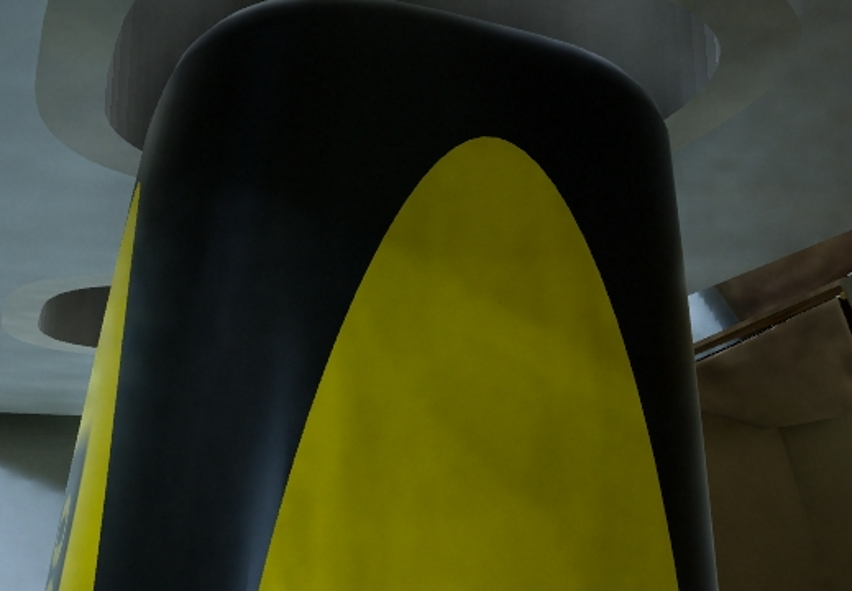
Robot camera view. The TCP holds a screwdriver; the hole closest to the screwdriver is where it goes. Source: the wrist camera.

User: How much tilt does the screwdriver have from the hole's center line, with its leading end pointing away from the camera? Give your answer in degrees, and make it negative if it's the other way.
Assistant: 1.9
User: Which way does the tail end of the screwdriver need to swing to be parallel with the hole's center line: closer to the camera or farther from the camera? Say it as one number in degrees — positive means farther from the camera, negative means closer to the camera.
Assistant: 1.9
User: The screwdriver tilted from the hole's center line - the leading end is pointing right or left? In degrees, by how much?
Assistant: right, 3.7 deg
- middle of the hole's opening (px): (398, 100)
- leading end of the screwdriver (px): (400, 86)
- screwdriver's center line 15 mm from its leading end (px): (380, 404)
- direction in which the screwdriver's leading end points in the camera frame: [0.05, -0.96, 0.28]
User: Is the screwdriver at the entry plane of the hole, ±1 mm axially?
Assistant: yes
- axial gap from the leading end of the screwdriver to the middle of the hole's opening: 0 mm
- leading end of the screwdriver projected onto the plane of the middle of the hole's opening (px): (400, 83)
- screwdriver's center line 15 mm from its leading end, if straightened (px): (403, 406)
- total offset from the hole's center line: 2 mm
